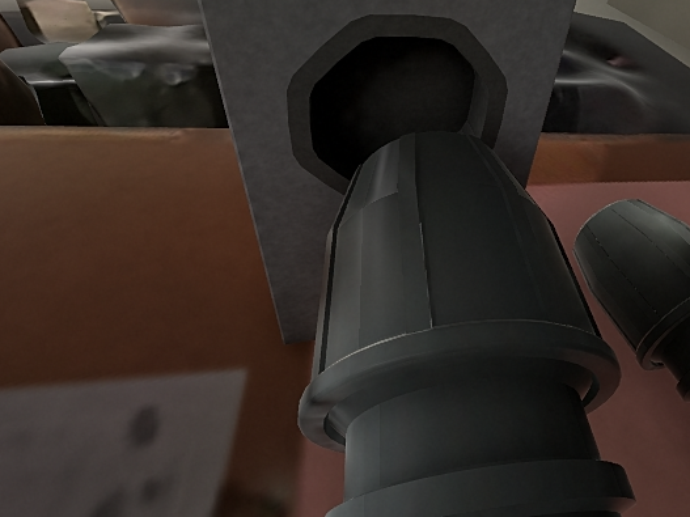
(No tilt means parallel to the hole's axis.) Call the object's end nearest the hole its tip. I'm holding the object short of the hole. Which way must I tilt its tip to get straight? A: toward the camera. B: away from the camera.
B

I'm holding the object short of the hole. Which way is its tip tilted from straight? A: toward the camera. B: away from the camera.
A

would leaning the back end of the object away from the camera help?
no

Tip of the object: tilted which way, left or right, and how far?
7° to the right

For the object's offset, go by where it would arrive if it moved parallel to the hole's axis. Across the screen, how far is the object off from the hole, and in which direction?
2 mm to the right

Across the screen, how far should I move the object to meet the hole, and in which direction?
2 mm to the left

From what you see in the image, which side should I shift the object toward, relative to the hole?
The left

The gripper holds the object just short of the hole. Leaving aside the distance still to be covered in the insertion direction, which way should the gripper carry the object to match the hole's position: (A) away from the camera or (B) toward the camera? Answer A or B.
B

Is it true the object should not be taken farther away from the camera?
Yes

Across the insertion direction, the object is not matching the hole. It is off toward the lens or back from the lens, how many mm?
Back from the lens, 13 mm.
